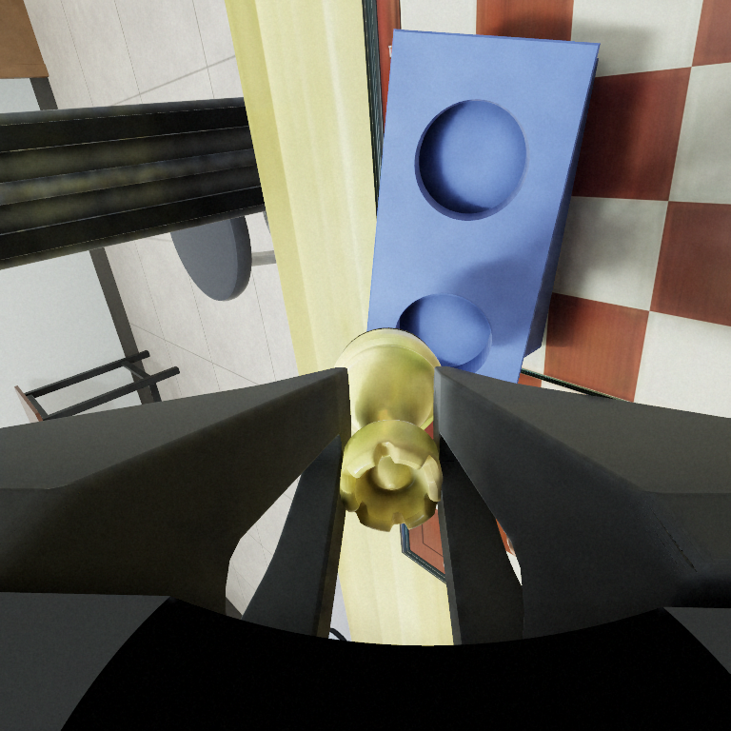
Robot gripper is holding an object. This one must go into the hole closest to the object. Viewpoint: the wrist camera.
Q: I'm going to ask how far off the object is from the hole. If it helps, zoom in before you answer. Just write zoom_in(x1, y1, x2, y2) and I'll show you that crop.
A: zoom_in(240, 260, 580, 600)
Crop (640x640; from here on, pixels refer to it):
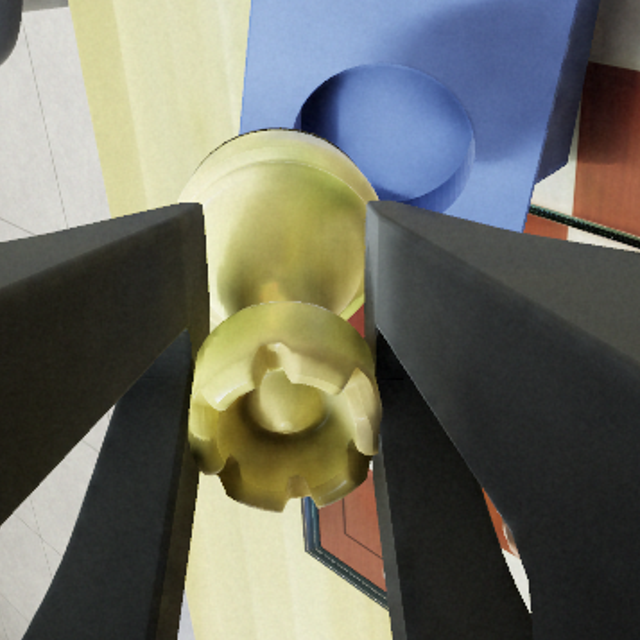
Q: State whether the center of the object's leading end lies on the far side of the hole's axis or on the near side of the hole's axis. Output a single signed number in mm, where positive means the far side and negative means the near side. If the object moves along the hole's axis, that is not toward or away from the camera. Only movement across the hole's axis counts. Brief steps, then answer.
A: Leading end at (276, 215), hole at (380, 151)
Gap along the axis ≈ 35.9 mm
Pushed straight in, it lands at (313, 114)
Its miss has a component of 19.3 px to the near side
Scale that way ≈ 5.99 px/mm
Offset = 19.3 / 5.99 = 3.2 mm
Final answer: -3.2
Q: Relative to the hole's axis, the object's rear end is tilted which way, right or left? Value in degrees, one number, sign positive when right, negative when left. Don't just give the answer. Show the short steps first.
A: Leading end at (276, 215)
30 mm back along its center line: (283, 357)
If it were straight, that would be at (227, 353)
The difference has a component of 55.3 px right
At about 10.54 px/mm, that's 55.3 / 10.54 = 5.2 mm
Its rear end leans asin(5.2 / 30) = 10° that way, so its leading end points left
Final answer: 10
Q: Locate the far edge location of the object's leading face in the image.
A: (258, 296)
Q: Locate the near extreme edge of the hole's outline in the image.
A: (404, 65)
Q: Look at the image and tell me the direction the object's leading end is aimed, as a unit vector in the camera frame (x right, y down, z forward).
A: [0.02, -0.43, 0.90]
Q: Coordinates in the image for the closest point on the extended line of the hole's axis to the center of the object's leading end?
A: (362, 261)
